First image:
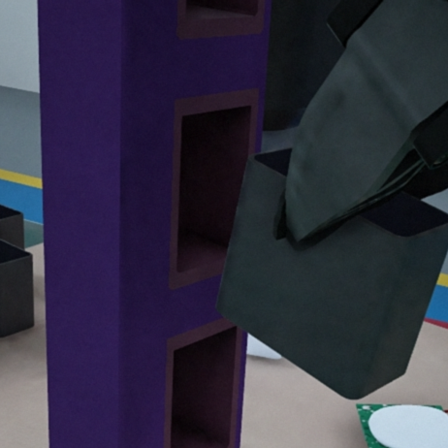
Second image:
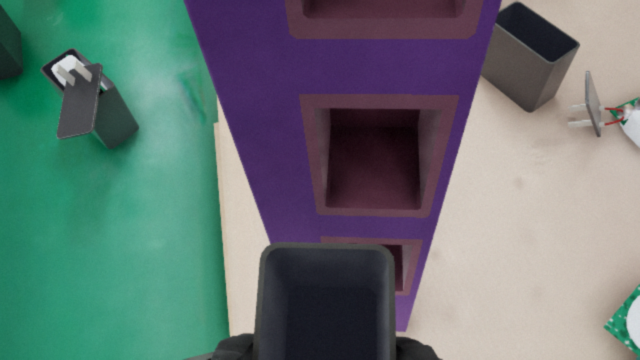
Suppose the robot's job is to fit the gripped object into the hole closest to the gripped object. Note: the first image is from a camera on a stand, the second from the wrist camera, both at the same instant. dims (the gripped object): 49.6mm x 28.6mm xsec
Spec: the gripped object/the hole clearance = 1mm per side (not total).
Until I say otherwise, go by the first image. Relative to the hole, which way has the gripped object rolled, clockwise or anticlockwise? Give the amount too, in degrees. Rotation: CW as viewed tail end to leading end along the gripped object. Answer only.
Clockwise, 1°

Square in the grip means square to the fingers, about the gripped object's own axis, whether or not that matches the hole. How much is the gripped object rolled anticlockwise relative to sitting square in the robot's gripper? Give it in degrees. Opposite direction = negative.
1

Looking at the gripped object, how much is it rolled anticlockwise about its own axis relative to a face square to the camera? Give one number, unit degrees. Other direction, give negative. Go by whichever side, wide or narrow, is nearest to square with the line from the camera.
29

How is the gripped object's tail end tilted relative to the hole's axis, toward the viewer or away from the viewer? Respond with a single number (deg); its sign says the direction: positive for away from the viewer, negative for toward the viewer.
5

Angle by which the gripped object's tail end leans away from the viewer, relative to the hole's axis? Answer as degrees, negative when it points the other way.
5

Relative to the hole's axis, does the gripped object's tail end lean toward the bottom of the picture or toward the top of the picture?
Down

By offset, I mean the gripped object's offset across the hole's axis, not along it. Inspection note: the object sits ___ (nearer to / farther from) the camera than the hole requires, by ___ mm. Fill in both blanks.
Nearer to, 9.3 mm

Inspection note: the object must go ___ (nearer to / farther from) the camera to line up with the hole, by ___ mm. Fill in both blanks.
Farther from, 9.3 mm
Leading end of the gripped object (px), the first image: (257, 226)
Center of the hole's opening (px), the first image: (214, 189)
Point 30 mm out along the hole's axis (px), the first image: (283, 213)
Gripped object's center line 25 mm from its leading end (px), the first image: (322, 263)
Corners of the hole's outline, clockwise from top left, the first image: (181, 116), (251, 105), (241, 252), (176, 273)
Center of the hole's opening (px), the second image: (374, 166)
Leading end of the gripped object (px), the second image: (330, 266)
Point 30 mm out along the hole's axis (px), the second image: (373, 266)
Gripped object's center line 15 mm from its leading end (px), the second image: (328, 326)
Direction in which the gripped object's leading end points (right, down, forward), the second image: [0.03, -0.93, 0.36]
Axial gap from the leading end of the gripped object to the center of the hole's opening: 29.8 mm
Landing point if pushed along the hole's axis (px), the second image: (336, 168)
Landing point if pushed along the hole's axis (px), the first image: (189, 200)
